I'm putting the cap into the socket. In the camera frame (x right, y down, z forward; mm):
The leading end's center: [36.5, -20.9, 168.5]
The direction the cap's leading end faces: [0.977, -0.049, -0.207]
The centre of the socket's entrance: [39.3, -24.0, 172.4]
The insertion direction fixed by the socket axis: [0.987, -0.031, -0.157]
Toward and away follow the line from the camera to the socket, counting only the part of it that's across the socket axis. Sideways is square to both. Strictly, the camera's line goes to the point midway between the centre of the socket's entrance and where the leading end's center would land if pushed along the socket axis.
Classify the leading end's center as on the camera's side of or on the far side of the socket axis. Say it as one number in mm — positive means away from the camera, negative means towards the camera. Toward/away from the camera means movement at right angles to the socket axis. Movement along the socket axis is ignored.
-4.7
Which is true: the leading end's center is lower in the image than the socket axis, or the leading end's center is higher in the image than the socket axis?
lower
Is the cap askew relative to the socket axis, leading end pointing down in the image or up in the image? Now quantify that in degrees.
up, 1.4 deg
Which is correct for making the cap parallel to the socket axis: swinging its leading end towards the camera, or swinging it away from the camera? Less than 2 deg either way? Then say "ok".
away
